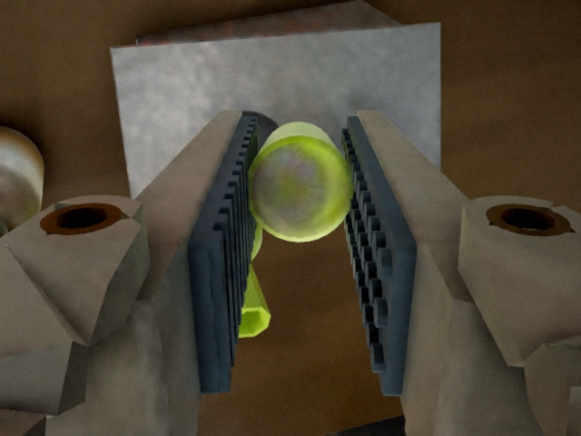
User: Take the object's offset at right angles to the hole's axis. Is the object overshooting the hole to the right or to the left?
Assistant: right
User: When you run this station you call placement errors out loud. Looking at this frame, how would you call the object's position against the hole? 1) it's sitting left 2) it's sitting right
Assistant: 2
